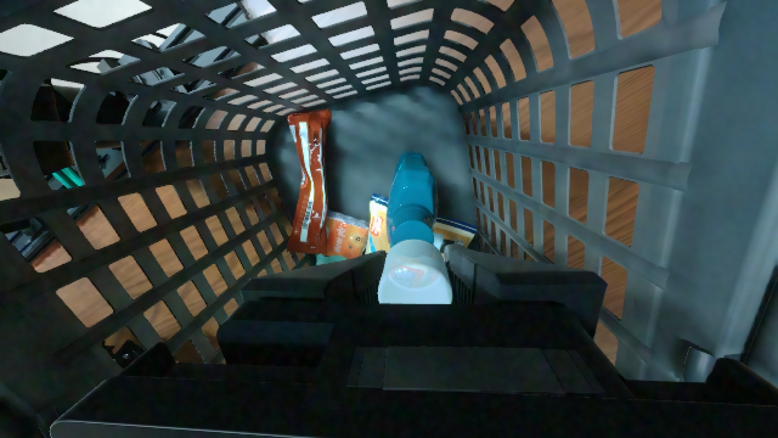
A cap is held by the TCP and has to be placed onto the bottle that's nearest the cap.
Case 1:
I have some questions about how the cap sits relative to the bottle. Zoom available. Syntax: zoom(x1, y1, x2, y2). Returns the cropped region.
zoom(370, 200, 500, 330)
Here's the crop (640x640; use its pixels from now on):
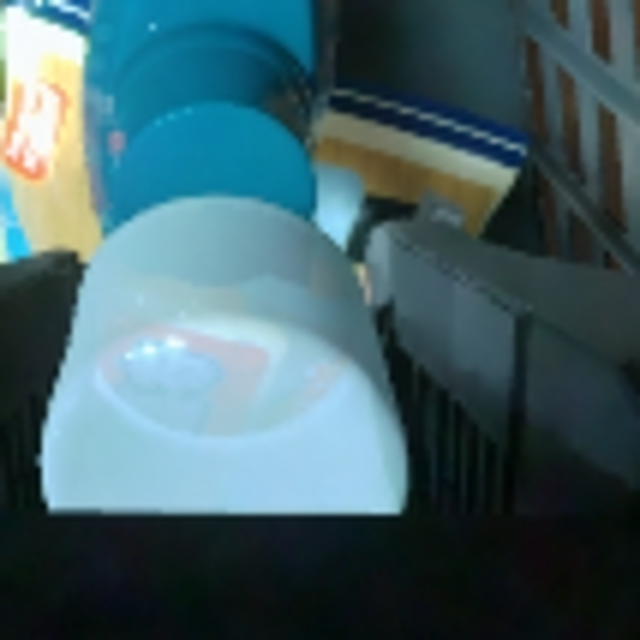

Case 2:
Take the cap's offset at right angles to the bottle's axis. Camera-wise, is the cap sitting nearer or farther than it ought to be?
farther

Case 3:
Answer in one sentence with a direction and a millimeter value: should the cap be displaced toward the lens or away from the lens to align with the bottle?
It should be displaced 5.1 mm toward the lens.

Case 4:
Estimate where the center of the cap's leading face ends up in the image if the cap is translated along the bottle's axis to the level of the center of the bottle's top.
(214, 237)

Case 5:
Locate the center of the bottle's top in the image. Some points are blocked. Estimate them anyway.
(213, 201)

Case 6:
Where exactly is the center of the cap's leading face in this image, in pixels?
(218, 325)

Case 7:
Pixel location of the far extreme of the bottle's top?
(218, 291)

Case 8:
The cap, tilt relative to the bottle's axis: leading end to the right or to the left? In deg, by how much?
Right, 0.9°

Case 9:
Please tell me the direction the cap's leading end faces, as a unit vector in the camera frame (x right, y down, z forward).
[0.08, -0.37, 0.93]

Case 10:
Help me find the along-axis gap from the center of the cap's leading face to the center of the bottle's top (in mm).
20.4 mm
